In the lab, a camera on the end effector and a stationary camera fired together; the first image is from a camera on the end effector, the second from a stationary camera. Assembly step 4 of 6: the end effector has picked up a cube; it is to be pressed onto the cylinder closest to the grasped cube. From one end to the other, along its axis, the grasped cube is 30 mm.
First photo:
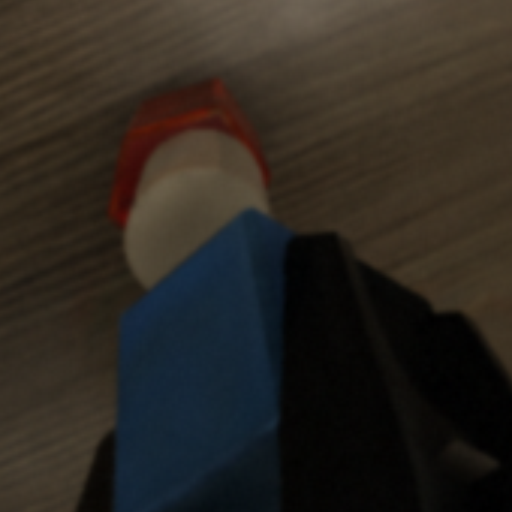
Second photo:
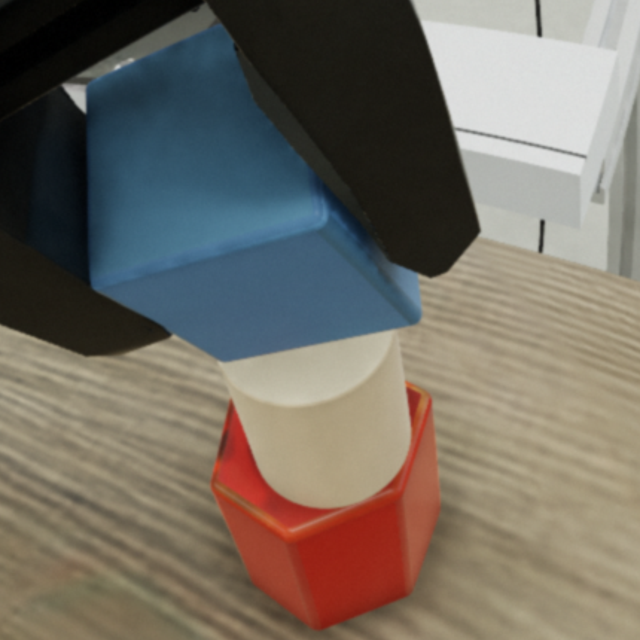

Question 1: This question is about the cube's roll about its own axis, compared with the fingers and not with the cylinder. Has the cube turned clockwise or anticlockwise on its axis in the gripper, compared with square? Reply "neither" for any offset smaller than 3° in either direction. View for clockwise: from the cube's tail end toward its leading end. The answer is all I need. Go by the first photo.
Clockwise
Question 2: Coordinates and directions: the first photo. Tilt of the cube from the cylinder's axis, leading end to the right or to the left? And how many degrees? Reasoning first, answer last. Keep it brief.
Leading end at (248, 294)
20 mm back along its center line: (270, 423)
If it were straight, that would be at (259, 377)
The difference has a component of 10.2 px to the right
At about 7.88 px/mm, that's 10.2 / 7.88 = 1.3 mm
Its tail end leans asin(1.3 / 20) = 4° that way, so its leading end points to the left
Final answer: Left, 4°
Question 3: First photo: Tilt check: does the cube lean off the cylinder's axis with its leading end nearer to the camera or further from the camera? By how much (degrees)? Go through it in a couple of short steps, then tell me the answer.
If it were straight, the cube would be seen about 30° from end-on
It's seen about 54° from end-on
Its tail end leans 54 - 30 = 24° further from the camera, so its leading end points nearer to the camera
Final answer: Nearer, 24°
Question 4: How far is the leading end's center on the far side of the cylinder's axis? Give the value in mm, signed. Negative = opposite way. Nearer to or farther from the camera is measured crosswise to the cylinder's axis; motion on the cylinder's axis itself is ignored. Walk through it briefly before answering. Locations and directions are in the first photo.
The first photo: leading end at (248, 294), cylinder at (200, 240)
The second photo: leading end at (310, 244), cylinder at (302, 326)
Let g be the gap along the axis, d the offset away from the first photo's camera, and s the offset to the right in the first photo
s ≈ 7.7 mm
In the first photo it looks 8.1 mm out along the axis: 0.42 g + 0.91 d - 0.07 s = 8.1
In the second photo it looks 9.9 mm out along the axis: 0.67 g - 0.36 d - 0.65 s = 9.9
Solving: g = 21.9 mm, d = -0.6 mm
Final answer: -0.6
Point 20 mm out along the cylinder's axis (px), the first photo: (199, 295)
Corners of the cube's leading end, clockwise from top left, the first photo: (115, 314), (248, 200), (374, 275), (248, 367)
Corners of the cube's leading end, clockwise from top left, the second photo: (210, 180), (395, 120), (426, 325), (219, 367)
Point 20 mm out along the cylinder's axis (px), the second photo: (273, 232)
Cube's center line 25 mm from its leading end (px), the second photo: (211, 158)
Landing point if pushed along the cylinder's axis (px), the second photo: (338, 351)
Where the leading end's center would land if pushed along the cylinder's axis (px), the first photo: (241, 235)
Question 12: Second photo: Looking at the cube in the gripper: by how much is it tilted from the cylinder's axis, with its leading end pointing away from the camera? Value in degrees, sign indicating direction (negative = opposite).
16
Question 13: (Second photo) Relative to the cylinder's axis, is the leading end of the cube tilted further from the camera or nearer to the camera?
Further
